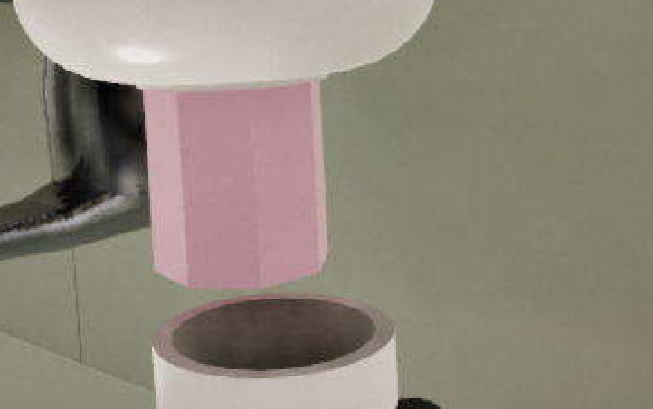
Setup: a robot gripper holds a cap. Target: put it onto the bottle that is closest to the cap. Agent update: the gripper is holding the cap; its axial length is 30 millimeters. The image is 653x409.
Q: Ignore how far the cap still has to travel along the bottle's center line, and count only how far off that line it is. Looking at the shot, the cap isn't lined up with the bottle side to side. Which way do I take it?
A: Left
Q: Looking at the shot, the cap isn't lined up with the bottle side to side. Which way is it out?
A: Right
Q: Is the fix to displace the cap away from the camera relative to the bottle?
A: Yes
